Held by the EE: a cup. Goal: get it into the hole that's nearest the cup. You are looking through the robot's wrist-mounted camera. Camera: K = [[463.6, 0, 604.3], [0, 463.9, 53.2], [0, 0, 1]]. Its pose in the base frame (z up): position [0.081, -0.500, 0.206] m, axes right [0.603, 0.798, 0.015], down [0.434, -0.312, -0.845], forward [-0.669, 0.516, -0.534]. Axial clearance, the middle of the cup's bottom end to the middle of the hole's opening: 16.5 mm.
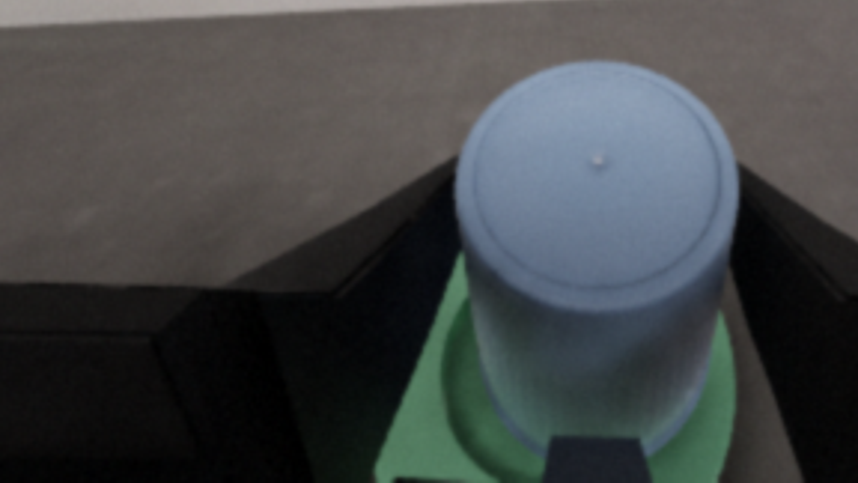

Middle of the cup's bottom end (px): (595, 318)
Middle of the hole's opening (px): (558, 342)
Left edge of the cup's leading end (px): (479, 328)
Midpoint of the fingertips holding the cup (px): (598, 169)
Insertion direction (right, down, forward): [-0.01, 0.85, 0.53]
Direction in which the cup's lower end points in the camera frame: [-0.02, 0.71, 0.71]
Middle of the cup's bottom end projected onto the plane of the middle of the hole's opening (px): (595, 341)
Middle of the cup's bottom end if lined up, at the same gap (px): (556, 319)
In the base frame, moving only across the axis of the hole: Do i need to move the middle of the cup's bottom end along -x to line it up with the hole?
Yes
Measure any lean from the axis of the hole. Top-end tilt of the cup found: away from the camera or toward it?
The top end is tilted 13° toward the camera.
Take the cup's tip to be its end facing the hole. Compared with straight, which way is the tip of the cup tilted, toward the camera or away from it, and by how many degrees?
Away from the camera, 13°
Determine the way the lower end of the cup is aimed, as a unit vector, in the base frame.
[-0.18, 0.13, -0.98]
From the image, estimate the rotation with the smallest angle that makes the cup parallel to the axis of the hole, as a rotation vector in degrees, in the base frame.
[-7, -10, 0]
